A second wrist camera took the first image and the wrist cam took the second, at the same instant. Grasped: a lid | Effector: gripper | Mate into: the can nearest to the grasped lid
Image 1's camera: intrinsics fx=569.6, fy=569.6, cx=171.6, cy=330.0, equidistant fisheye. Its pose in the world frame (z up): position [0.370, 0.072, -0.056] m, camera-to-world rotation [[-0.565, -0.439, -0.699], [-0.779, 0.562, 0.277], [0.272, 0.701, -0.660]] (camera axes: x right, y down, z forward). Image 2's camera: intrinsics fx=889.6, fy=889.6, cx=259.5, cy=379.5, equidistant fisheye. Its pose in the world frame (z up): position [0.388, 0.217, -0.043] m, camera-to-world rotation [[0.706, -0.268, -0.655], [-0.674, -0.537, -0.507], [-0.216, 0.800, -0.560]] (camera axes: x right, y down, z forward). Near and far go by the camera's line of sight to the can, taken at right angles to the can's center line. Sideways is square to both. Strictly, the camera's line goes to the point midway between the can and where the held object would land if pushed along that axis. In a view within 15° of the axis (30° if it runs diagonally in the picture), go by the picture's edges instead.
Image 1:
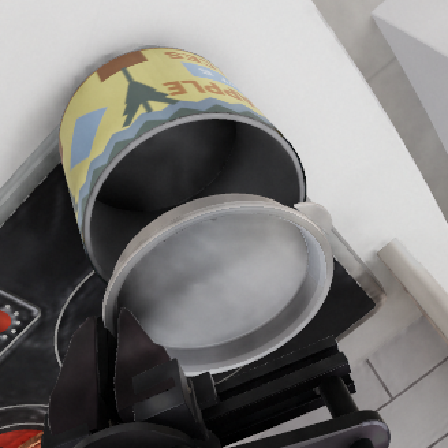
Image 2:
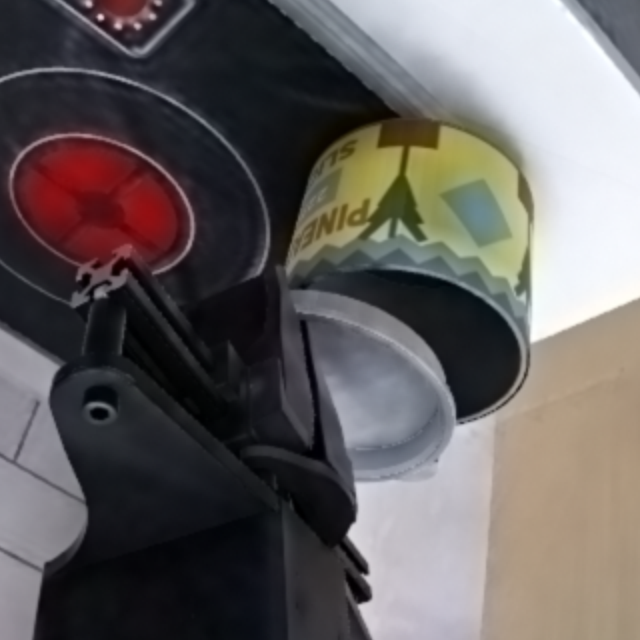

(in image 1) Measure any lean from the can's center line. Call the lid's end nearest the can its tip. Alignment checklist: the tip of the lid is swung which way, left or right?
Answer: right
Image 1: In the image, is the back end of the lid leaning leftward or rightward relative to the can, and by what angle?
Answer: Leftward, 3°
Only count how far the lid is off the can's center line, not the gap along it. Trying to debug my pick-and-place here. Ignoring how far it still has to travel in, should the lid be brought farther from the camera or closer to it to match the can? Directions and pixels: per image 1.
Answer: Closer
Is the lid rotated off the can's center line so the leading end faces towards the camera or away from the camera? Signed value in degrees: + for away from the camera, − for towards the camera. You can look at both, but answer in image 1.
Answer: -2
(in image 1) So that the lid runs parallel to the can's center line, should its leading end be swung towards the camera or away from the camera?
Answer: Away
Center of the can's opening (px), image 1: [199, 219]
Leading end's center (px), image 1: [213, 277]
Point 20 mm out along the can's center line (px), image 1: [225, 266]
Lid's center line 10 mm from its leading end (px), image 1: [223, 303]
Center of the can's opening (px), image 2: [397, 355]
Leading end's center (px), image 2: [327, 374]
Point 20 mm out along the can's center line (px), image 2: [386, 424]
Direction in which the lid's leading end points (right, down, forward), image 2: [0.27, -0.77, 0.58]
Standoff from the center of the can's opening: 5.9 mm
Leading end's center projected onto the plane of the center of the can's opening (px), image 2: [331, 355]
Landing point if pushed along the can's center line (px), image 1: [206, 264]
